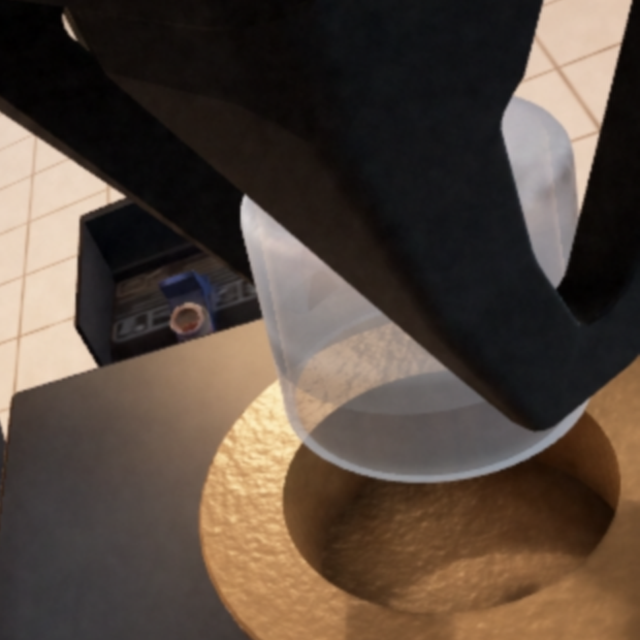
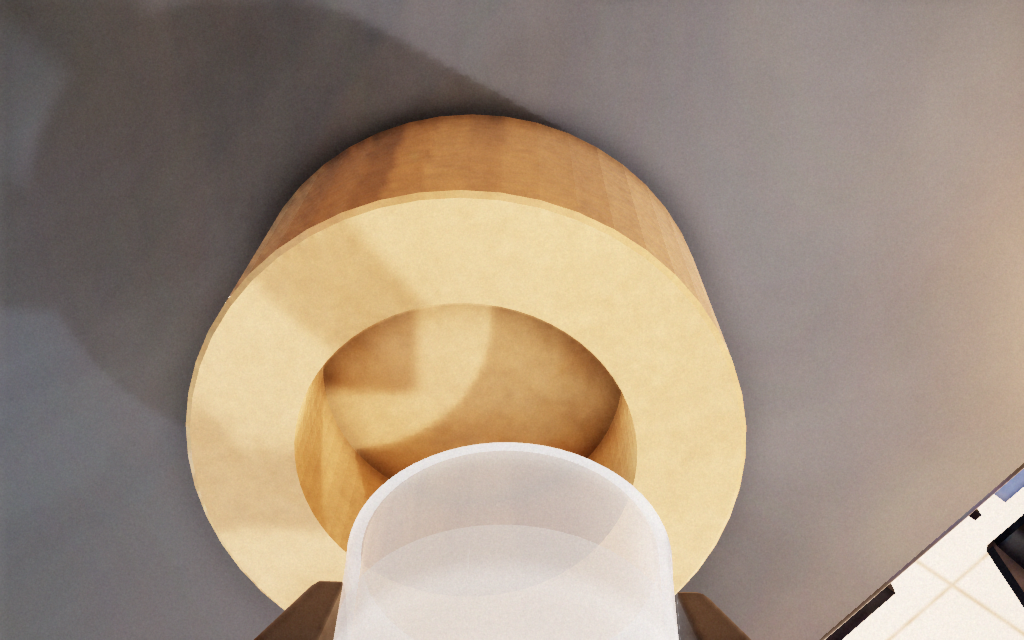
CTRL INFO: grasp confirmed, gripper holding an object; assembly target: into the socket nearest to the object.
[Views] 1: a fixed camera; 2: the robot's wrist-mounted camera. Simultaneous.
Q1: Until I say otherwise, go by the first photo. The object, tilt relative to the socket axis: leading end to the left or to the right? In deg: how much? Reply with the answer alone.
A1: 7° left
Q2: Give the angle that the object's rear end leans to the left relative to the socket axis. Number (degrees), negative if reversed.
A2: -7
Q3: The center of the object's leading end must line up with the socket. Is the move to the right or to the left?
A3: left
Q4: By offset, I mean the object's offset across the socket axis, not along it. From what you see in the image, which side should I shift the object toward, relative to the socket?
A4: The left
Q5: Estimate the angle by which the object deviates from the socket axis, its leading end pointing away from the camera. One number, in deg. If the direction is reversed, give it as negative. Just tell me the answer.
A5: -4
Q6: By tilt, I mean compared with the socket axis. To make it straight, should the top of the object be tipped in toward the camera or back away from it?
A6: It should be tipped 4 degrees in toward the camera.
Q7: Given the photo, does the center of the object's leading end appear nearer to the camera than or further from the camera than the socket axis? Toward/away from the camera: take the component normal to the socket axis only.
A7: further
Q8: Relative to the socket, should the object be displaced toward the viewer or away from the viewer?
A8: Toward the viewer
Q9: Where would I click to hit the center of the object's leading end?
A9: [426, 383]
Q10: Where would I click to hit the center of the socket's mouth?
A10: [434, 482]
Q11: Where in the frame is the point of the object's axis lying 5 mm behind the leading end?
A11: [422, 355]
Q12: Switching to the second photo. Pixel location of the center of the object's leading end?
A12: [509, 566]
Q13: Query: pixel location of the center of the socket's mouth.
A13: [465, 459]
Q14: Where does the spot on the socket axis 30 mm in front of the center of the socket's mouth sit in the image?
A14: [450, 638]
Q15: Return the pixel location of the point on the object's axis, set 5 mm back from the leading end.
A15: [508, 600]
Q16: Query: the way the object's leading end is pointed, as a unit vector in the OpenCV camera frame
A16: [0.02, -0.54, 0.84]
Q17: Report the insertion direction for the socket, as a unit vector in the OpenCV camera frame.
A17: [0.01, -0.42, 0.91]
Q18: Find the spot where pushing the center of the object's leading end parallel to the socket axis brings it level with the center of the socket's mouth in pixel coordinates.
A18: [510, 513]
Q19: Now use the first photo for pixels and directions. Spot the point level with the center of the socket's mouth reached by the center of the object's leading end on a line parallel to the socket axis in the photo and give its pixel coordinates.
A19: [442, 429]
